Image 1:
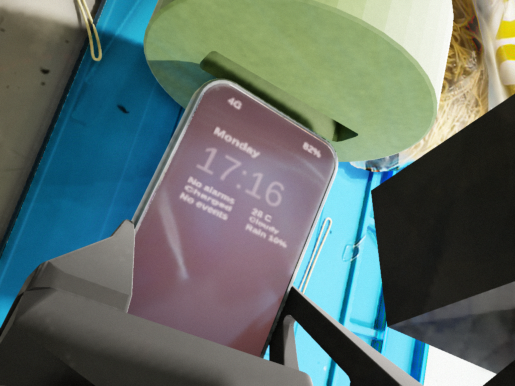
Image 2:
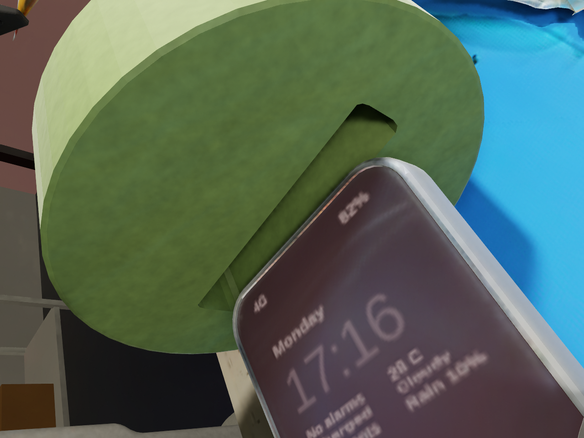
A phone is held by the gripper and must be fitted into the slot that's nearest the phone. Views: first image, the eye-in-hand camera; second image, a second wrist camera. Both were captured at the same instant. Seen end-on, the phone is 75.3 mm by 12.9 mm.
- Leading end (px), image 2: [304, 235]
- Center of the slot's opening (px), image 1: [282, 102]

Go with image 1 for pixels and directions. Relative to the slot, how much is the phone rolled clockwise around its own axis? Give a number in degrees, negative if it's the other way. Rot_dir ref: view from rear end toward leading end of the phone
-2.3

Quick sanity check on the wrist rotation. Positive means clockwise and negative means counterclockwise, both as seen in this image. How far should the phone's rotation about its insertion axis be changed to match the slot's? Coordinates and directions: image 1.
2.3°

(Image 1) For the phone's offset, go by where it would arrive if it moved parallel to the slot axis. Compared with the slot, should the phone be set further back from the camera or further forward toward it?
Further forward

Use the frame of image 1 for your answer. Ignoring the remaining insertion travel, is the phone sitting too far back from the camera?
Yes.
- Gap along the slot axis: 5.0 mm

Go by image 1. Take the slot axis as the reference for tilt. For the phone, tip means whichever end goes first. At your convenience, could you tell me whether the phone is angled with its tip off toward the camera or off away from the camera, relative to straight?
Toward

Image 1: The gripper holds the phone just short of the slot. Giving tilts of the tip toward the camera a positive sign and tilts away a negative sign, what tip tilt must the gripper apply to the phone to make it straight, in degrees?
-4.0°
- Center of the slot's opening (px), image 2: [291, 223]
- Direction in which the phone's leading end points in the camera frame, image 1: [0.39, -0.90, 0.18]
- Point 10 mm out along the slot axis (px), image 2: [305, 247]
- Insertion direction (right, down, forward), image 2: [-0.38, -0.68, 0.63]
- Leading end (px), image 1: [278, 113]
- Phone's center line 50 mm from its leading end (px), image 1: [234, 213]
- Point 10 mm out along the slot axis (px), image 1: [276, 121]
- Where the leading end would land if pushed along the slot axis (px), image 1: [281, 104]
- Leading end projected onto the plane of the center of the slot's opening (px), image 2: [297, 223]
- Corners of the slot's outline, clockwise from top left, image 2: [360, 100], [402, 125], [241, 312], [195, 307]

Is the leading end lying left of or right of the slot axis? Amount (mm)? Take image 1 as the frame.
Left, 0.4 mm
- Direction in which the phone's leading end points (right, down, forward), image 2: [-0.41, -0.75, 0.52]
